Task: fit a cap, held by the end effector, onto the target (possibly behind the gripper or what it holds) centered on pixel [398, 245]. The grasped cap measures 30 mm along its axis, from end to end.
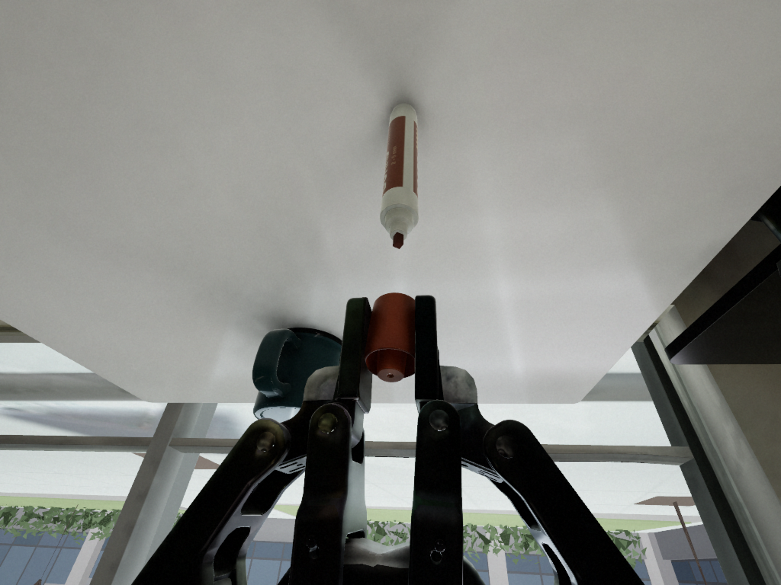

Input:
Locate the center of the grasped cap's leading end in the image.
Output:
(396, 308)

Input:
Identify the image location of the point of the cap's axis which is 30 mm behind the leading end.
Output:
(390, 375)

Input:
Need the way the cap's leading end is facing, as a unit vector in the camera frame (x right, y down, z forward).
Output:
[0.08, -0.71, 0.70]

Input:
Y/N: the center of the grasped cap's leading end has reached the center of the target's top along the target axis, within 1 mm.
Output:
no

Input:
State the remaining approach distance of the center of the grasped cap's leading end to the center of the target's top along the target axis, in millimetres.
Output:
29 mm

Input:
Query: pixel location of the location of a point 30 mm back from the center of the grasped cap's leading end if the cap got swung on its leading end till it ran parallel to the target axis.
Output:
(393, 380)

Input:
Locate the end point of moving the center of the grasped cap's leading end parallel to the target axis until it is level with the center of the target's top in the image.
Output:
(398, 254)

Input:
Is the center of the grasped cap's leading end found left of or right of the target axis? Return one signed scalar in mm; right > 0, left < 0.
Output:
0

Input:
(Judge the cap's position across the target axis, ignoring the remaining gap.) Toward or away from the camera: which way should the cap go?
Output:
Toward the camera

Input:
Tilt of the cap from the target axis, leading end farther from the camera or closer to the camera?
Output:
farther

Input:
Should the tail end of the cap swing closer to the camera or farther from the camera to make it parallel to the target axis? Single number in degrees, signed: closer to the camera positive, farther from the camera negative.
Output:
-7

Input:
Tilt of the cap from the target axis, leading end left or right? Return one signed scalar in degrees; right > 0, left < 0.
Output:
2

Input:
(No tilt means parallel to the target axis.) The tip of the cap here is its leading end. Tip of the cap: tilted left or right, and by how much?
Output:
Right by 2°
